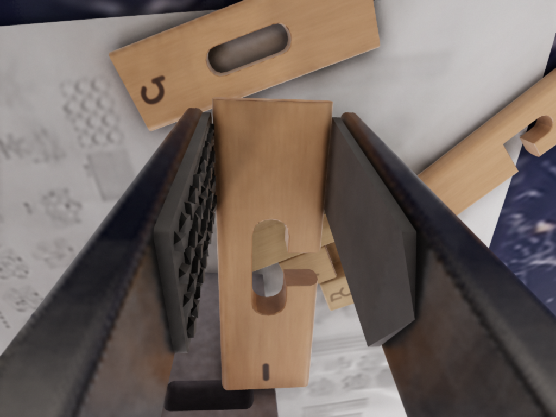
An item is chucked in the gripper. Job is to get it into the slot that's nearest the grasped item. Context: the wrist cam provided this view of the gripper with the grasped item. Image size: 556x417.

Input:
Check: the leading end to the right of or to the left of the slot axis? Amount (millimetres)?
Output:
18 mm right
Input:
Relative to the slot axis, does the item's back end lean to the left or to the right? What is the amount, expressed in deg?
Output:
6° left
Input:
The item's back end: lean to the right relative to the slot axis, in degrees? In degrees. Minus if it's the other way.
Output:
-6
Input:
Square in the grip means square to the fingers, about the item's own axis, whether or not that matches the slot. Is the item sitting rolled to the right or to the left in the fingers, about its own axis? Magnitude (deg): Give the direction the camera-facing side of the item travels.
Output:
1° right
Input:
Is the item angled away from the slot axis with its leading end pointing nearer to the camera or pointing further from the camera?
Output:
Nearer
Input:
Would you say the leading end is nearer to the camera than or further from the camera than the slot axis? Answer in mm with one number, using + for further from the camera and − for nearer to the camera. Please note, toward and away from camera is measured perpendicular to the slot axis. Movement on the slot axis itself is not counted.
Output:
1
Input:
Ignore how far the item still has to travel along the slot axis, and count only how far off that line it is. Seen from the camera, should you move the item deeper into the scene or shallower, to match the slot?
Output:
Shallower
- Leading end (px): (265, 378)
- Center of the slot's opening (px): (209, 394)
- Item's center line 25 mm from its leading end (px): (267, 318)
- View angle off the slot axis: 33°
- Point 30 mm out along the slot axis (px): (213, 334)
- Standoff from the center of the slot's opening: 10 mm
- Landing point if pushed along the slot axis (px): (262, 397)
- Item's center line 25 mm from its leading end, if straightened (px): (275, 326)
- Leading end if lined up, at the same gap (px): (210, 375)
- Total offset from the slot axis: 18 mm
